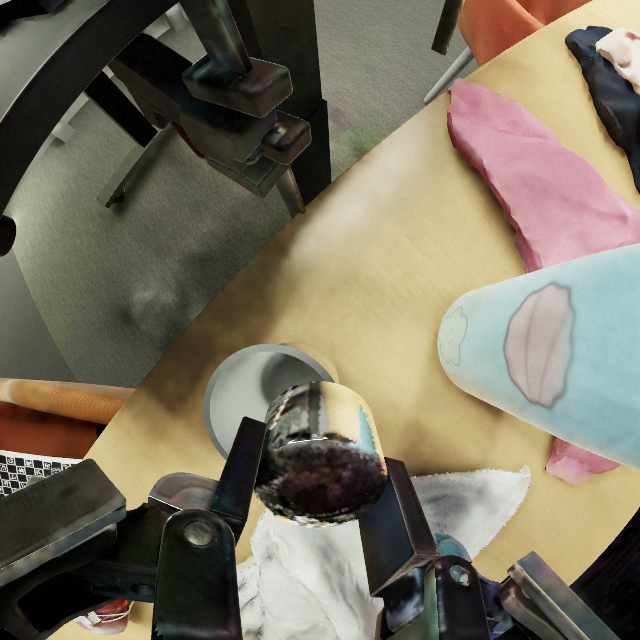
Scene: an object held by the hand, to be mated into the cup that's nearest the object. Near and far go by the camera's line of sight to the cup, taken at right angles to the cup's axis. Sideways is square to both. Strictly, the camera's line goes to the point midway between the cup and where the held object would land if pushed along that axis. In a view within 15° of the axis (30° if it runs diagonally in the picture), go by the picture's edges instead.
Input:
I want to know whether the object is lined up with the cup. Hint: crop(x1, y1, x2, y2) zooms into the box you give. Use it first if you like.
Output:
crop(190, 260, 530, 600)
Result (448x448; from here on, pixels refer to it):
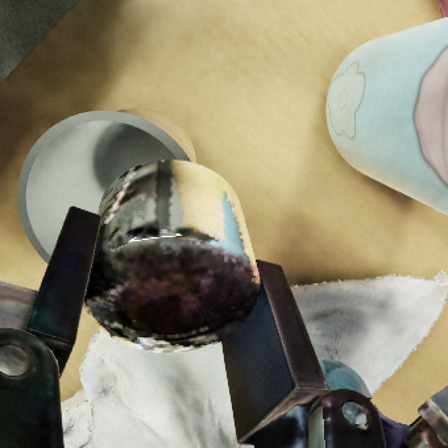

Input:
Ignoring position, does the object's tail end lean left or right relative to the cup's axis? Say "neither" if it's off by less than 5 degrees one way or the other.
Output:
right

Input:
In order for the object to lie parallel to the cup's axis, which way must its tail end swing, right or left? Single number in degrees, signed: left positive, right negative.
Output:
10

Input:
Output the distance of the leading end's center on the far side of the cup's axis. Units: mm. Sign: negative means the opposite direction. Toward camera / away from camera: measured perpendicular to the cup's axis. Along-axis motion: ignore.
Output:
-8.9

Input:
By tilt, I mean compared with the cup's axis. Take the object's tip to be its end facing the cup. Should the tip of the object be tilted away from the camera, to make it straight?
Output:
Yes

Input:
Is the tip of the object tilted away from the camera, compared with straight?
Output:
No

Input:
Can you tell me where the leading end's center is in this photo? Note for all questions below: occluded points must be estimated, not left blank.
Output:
[170, 221]

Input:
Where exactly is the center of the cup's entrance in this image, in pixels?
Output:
[106, 206]

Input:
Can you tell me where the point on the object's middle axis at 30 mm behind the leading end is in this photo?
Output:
[169, 303]

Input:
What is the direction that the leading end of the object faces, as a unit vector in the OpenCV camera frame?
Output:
[0.00, -0.27, 0.96]

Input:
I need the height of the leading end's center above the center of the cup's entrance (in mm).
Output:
14.0 mm

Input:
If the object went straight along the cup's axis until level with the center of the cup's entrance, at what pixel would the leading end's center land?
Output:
[173, 207]

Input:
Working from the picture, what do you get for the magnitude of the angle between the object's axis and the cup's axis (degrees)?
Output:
17 degrees
